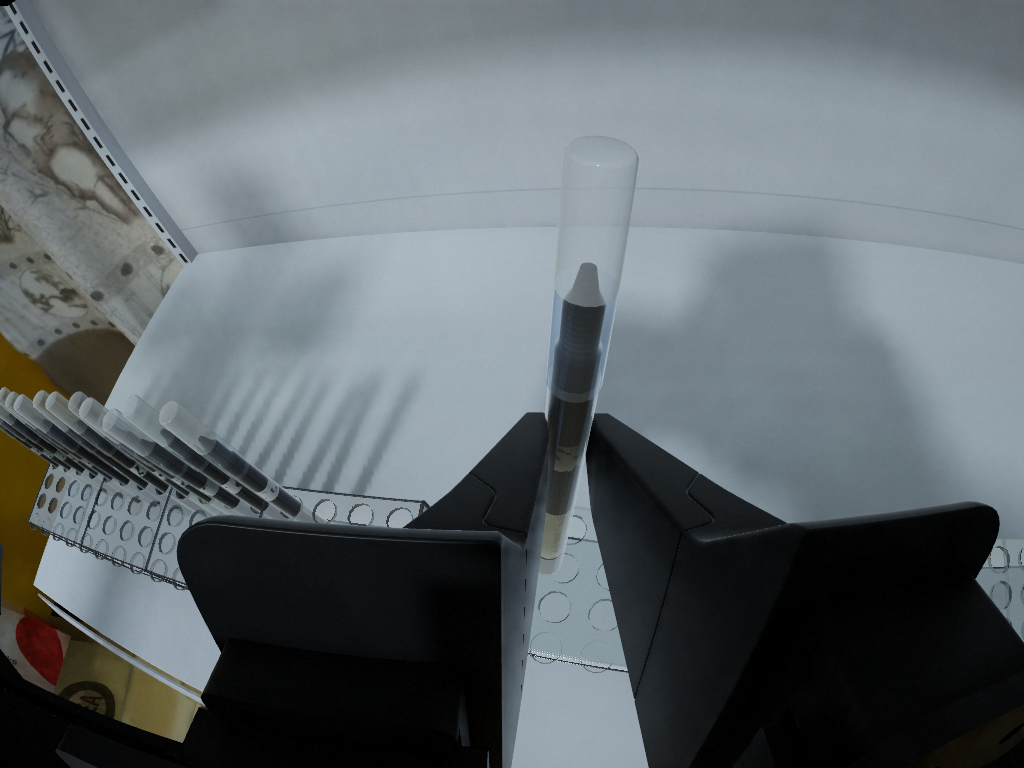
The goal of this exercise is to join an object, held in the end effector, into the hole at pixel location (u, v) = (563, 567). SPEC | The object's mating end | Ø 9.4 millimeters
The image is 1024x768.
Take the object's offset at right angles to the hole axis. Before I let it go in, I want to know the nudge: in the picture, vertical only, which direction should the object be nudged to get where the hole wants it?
Up

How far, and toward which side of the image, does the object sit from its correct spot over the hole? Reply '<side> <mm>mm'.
left 2mm

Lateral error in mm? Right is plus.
-2 mm

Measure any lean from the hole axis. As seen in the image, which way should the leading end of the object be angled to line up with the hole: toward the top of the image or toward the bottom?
top

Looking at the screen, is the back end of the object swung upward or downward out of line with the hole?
upward

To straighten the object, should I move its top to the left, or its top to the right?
Top to the left

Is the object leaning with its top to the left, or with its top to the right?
Top to the right
